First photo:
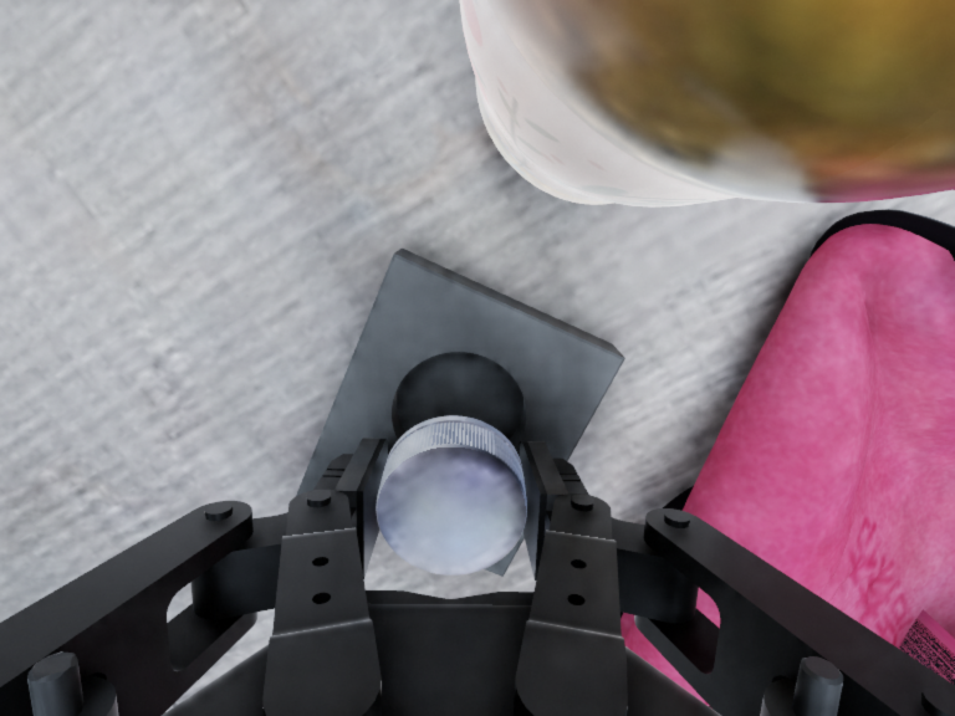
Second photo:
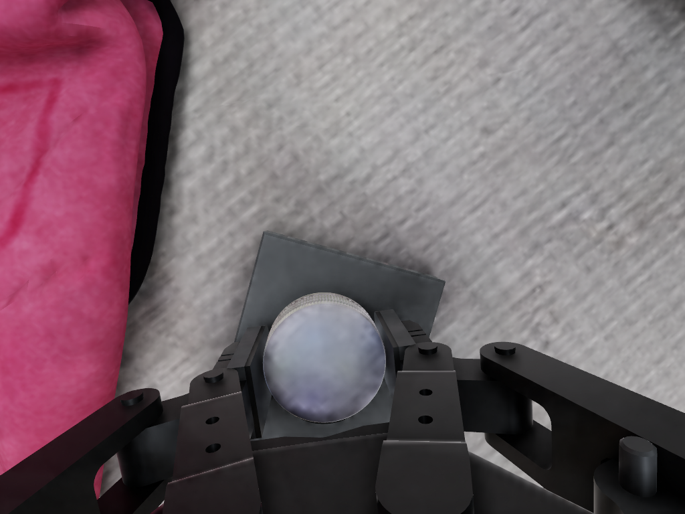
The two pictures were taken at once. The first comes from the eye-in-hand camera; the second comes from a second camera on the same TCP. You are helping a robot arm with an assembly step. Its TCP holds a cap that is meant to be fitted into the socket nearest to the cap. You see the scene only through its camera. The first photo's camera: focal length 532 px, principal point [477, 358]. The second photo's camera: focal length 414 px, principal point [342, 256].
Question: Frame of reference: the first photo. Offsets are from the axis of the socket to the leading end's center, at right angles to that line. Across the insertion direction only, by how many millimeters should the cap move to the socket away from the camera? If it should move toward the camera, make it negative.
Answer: -14 mm

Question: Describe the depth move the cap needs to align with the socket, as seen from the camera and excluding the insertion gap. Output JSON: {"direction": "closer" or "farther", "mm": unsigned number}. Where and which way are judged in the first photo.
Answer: {"direction": "closer", "mm": 14}
